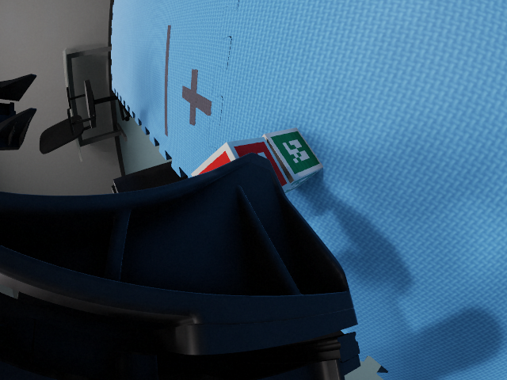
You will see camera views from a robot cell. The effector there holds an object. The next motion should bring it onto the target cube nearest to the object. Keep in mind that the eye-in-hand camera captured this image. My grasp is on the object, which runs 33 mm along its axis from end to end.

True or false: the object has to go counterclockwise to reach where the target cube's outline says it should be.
True.
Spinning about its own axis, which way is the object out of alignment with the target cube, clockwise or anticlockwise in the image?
It's out clockwise.
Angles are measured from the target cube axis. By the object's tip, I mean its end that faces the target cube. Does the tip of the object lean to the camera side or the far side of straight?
It leans to the far side, by 15°.
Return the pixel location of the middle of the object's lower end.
(258, 174)
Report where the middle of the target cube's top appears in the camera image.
(264, 170)
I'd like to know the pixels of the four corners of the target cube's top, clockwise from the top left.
(263, 133), (294, 180), (265, 203), (241, 163)
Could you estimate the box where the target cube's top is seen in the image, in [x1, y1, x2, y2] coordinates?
[241, 133, 294, 203]
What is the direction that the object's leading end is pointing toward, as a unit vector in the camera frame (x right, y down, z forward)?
[0.56, -0.26, 0.78]
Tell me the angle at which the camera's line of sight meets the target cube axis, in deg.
49 degrees
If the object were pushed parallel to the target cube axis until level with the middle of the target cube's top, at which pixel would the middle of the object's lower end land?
(265, 171)
